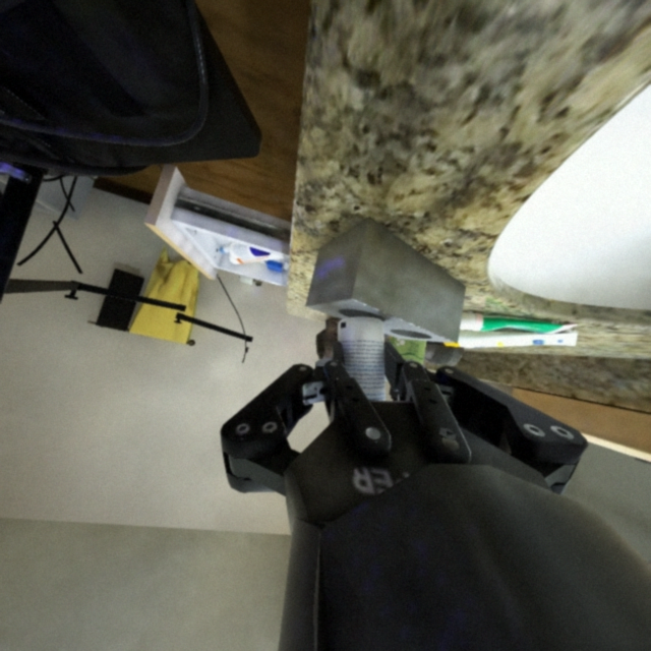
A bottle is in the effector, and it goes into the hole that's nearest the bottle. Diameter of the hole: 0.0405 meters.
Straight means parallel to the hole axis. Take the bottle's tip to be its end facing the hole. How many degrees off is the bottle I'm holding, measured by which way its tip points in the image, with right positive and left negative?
-11.7°

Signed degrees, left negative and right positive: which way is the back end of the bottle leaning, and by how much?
+11.7°

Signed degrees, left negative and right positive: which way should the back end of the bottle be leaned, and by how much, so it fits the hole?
-11.7°
